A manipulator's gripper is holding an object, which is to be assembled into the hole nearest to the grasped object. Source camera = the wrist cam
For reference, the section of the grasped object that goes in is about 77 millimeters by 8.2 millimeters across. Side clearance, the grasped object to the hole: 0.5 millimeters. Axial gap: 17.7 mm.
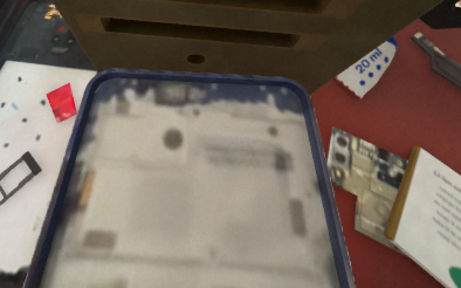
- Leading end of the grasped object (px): [198, 76]
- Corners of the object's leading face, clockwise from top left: [101, 65], [297, 75], [288, 85], [108, 76]
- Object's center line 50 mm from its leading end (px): [192, 252]
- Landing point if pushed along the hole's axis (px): [200, 36]
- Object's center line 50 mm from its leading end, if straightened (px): [189, 250]
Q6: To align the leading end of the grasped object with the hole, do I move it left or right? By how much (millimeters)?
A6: 0 mm
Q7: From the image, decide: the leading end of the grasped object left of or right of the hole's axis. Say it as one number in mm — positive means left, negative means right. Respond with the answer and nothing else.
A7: 0
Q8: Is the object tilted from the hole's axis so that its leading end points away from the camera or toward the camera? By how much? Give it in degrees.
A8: Away, 1°
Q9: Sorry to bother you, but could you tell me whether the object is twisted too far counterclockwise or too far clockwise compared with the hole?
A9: Counterclockwise
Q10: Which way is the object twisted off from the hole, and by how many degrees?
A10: Counterclockwise, 3°
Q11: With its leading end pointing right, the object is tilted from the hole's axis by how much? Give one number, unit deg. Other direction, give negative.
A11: -1
